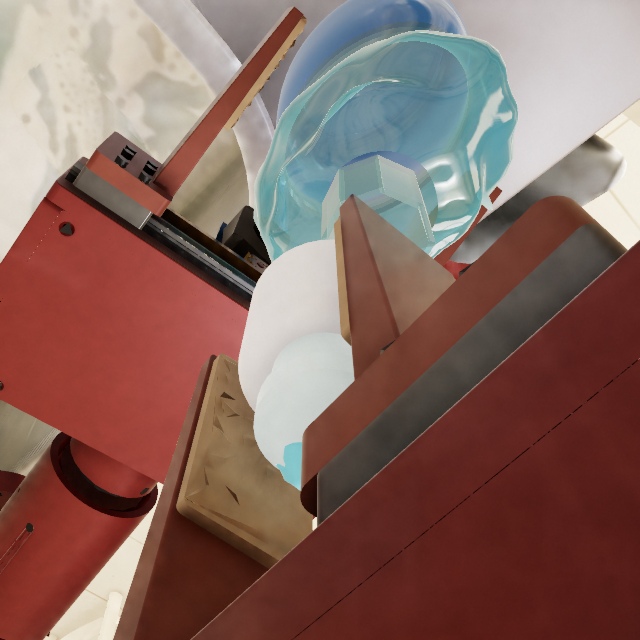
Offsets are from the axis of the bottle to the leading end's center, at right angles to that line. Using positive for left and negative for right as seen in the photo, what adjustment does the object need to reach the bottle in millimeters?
-11 mm
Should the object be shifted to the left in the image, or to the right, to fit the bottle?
It should be shifted to the right.
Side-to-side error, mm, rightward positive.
-11 mm
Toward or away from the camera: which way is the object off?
Away from the camera
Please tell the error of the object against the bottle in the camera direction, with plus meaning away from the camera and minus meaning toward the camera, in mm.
+1 mm
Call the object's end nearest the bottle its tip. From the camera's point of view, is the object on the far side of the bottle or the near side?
The far side
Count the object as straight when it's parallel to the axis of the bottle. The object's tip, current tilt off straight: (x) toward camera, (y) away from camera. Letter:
y
